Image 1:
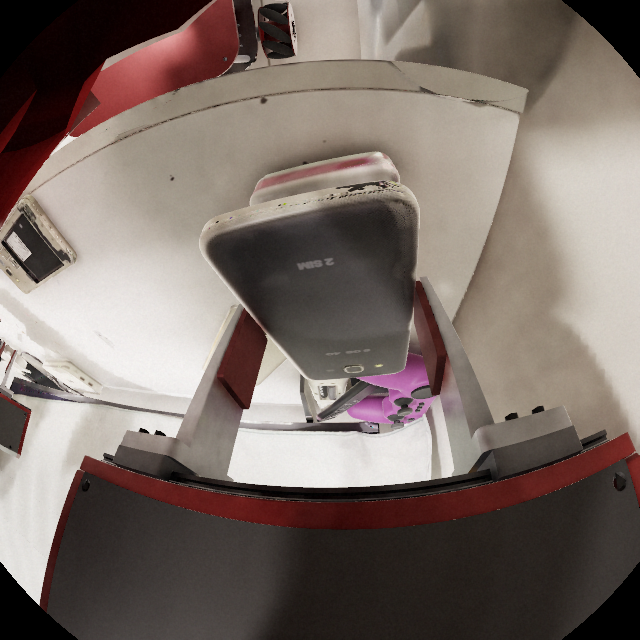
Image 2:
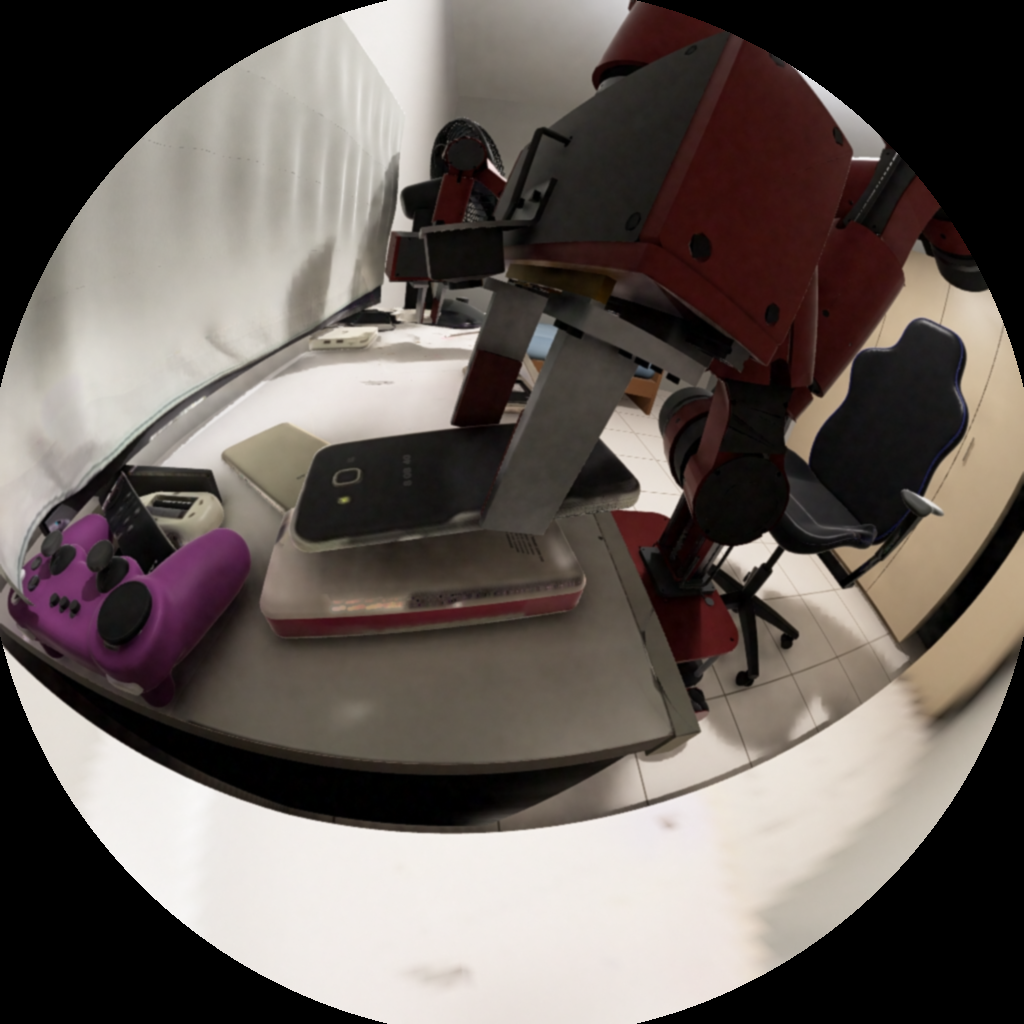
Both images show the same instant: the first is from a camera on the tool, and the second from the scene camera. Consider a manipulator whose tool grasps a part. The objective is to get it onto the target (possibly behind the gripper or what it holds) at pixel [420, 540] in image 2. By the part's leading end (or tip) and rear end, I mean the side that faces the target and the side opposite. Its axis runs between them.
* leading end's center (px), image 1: (337, 316)
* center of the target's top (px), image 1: (348, 294)
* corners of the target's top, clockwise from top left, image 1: (251, 203), (393, 174), (402, 347), (324, 357)
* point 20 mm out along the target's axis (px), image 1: (350, 319)
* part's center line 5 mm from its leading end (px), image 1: (337, 325)
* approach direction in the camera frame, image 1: [0.02, -0.80, 0.60]
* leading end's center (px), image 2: (462, 478)
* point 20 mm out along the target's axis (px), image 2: (419, 507)
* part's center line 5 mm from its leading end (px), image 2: (462, 468)
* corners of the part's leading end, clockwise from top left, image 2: (319, 459), (580, 430), (646, 507), (289, 557)
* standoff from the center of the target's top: 32.0 mm
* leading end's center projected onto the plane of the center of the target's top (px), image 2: (458, 532)
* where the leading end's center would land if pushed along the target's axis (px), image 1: (336, 272)

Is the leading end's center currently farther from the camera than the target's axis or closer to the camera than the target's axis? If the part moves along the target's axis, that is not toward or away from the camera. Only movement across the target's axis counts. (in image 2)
farther

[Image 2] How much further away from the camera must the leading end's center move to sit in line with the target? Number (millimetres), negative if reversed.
-6.5

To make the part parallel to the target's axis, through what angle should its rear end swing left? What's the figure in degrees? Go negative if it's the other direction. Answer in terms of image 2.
-7

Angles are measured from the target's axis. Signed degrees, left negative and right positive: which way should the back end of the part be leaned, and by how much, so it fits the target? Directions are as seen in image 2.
+7°

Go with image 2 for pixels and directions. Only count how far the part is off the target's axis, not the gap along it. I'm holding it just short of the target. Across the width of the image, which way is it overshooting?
To the right.

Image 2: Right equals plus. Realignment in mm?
-18.9 mm

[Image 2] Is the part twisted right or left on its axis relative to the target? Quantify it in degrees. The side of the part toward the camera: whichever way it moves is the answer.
left, 1°

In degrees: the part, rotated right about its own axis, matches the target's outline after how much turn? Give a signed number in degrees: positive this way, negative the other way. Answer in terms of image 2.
1
